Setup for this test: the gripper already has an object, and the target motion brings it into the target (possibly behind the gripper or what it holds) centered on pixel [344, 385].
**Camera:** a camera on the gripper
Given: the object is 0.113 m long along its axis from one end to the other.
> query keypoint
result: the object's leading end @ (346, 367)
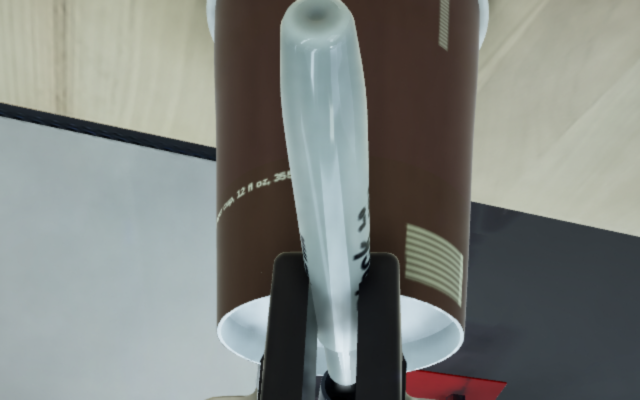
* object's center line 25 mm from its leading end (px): (342, 327)
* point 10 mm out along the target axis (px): (346, 373)
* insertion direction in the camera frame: [-0.04, 0.52, 0.85]
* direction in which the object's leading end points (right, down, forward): [0.06, 0.52, 0.85]
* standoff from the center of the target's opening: 19.8 mm
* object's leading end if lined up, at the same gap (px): (349, 360)
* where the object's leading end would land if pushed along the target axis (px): (340, 391)

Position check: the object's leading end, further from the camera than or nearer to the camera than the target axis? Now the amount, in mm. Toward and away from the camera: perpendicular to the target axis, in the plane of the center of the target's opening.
1.9 mm nearer

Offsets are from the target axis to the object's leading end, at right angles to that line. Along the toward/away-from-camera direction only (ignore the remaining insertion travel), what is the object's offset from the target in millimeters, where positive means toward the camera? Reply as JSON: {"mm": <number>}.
{"mm": 1.9}

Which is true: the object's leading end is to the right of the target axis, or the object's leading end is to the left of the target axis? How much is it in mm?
0.5 mm left

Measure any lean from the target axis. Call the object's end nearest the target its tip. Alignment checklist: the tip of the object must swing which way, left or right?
left

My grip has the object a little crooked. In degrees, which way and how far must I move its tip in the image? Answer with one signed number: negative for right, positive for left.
5°
